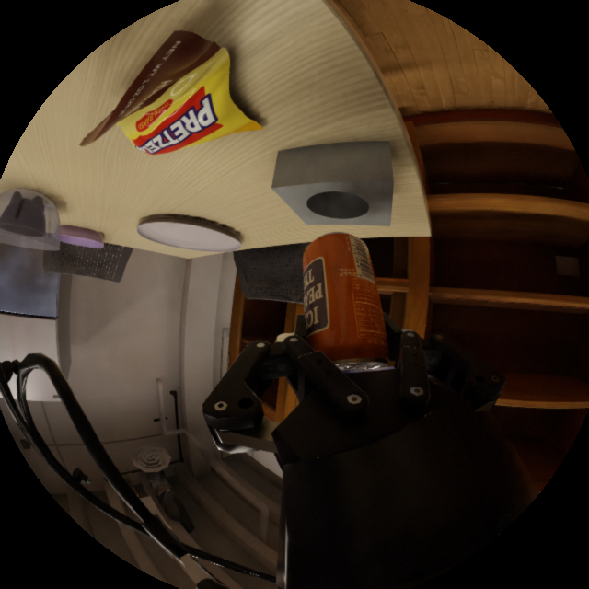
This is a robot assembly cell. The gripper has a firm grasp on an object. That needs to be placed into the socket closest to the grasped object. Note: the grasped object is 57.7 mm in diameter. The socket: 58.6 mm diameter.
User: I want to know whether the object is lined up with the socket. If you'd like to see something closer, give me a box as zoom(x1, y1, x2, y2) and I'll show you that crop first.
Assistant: zoom(170, 170, 420, 420)
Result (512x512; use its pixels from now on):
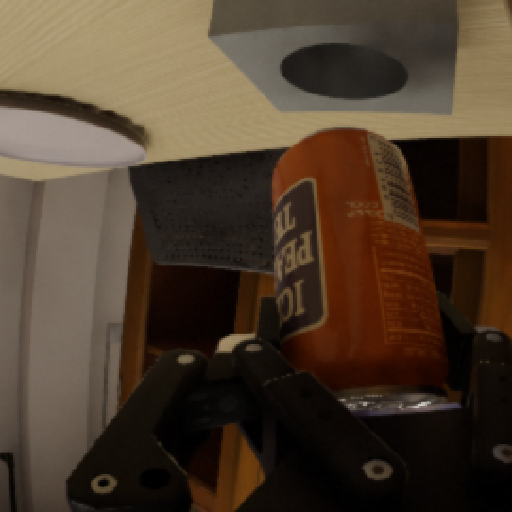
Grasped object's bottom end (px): (337, 163)
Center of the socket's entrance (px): (344, 74)
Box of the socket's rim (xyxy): [280, 43, 408, 99]
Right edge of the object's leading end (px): (390, 162)
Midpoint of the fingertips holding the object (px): (350, 314)
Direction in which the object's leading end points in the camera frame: [0.00, -0.87, 0.50]
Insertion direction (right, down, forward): [0.11, -0.99, 0.03]
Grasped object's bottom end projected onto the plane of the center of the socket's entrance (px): (343, 75)

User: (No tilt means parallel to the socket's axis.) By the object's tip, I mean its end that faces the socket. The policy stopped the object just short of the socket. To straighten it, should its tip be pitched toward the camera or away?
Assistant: Its tip should be pitched toward the camera.

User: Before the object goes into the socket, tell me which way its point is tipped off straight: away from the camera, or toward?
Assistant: Away

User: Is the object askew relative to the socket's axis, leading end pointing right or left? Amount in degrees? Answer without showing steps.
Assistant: 10 degrees left

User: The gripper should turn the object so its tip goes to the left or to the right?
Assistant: So the tip goes to the right.
